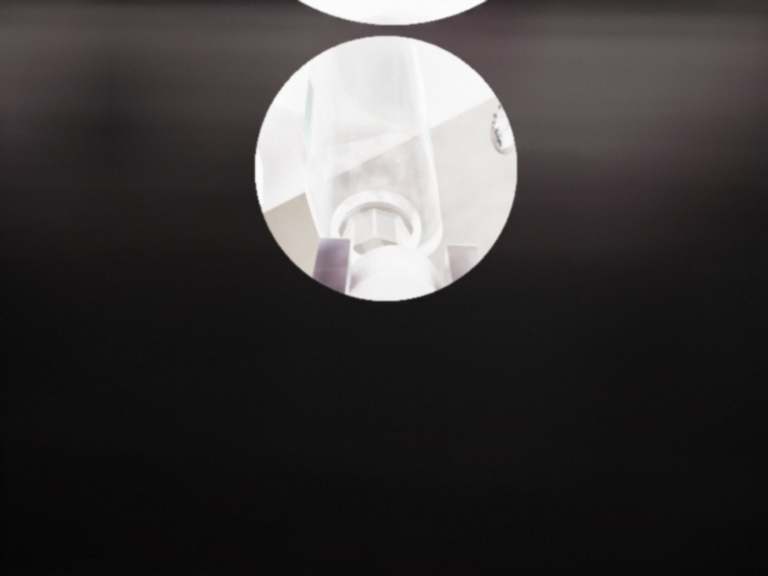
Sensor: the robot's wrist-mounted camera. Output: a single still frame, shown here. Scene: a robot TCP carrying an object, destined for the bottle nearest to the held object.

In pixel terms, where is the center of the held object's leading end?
(393, 292)
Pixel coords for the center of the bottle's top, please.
(376, 261)
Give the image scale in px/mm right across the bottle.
3.9
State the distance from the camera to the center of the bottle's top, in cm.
21.2 cm
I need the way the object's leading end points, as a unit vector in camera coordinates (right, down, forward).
[0.00, -0.35, 0.94]
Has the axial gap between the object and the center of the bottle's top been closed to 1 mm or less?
No
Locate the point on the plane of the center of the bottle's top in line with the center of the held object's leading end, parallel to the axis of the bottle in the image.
(390, 241)
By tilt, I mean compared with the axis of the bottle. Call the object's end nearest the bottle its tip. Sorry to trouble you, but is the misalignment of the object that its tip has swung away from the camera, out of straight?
Yes
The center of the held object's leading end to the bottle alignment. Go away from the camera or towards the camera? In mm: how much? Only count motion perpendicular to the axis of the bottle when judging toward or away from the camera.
Away, 6.0 mm
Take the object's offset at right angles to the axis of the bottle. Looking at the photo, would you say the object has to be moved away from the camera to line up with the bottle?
Yes
